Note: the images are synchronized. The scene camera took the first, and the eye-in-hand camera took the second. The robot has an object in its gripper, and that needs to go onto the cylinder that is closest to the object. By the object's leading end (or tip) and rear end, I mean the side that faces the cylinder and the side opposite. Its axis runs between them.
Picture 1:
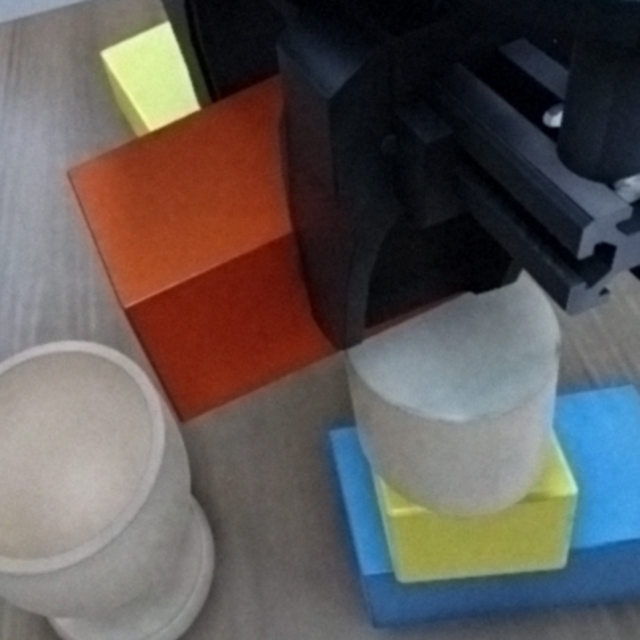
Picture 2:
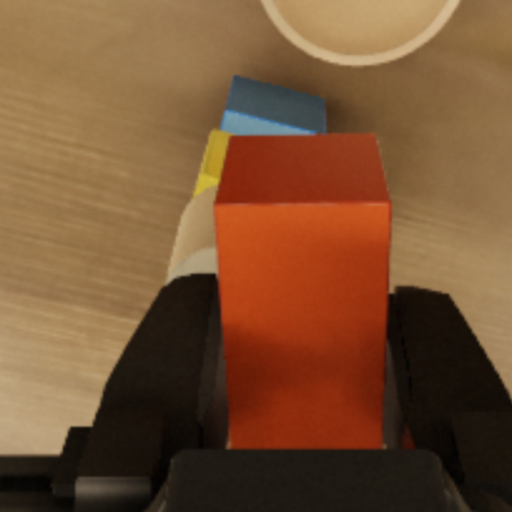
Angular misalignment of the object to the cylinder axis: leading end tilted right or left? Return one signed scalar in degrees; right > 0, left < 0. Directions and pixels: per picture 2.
0
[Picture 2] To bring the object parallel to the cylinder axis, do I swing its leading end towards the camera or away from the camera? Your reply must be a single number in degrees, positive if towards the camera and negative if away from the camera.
1
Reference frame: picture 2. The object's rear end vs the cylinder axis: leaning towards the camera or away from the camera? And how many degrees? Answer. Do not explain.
1 deg towards
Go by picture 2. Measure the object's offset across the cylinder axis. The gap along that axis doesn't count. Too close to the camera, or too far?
Too close.
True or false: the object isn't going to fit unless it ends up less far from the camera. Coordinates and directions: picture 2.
False
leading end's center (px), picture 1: [322, 269]
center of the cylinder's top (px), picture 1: [444, 325]
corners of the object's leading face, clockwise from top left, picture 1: [122, 283], [439, 138], [557, 252], [181, 427]
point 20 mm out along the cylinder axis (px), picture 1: [441, 237]
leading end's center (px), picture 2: [304, 265]
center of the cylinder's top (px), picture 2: [229, 302]
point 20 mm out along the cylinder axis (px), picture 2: [220, 363]
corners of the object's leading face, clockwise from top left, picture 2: [227, 134], [378, 132], [370, 377], [241, 378]
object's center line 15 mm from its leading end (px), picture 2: [305, 307]
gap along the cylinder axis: 2 mm
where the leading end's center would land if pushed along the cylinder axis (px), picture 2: [304, 261]
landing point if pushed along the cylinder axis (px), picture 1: [323, 275]
